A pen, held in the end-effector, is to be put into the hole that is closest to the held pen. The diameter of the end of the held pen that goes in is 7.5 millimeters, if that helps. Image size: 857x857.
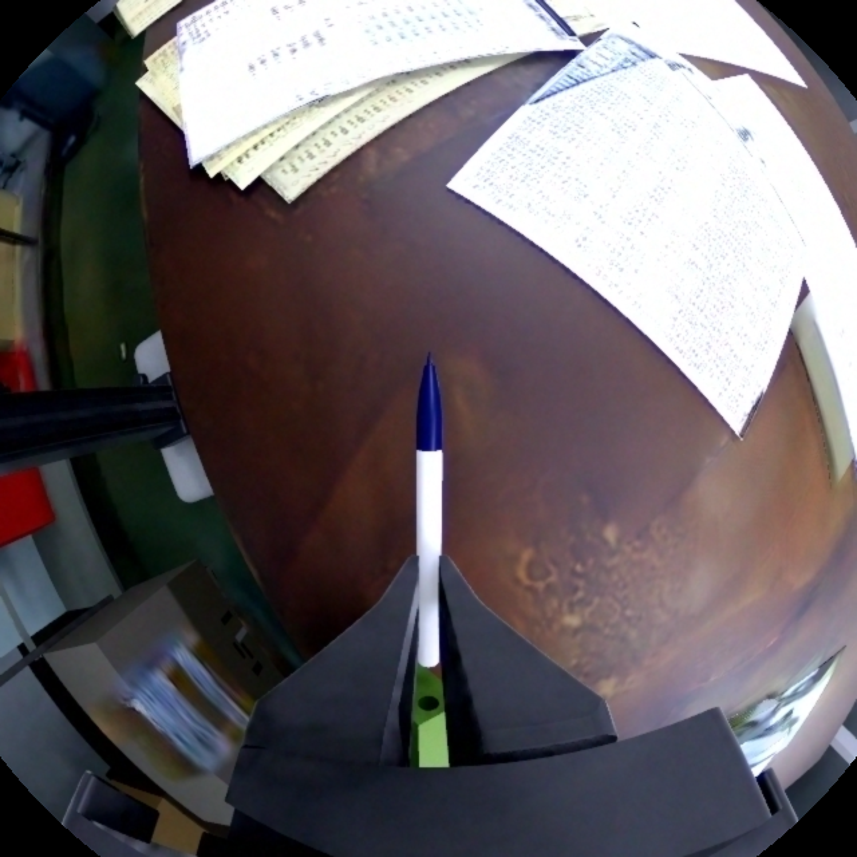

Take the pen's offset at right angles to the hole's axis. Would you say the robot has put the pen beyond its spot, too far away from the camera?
Yes

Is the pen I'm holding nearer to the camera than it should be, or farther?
It's farther than it should be.

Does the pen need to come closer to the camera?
Yes.
